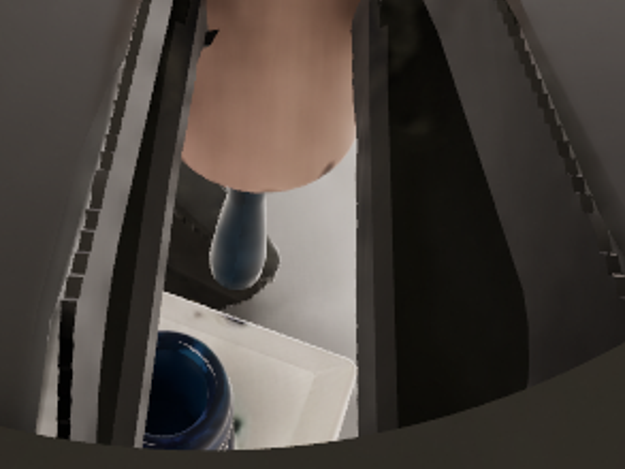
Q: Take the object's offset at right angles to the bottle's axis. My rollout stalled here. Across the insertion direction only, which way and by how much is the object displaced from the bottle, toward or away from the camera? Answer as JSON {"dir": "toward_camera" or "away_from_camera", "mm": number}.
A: {"dir": "away_from_camera", "mm": 9.4}

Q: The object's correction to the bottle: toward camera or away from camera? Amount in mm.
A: Toward camera, 9.4 mm.

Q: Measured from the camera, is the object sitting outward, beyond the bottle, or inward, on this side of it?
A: Outward

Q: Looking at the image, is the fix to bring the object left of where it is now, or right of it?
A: The fix is to bring it left.

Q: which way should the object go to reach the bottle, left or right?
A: left

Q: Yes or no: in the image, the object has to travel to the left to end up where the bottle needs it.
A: Yes

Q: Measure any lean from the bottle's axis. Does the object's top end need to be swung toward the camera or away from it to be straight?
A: The top end needs to be swung toward the camera.

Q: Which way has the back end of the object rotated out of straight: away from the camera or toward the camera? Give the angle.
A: Away from the camera, 4.3°

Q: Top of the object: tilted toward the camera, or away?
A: Away
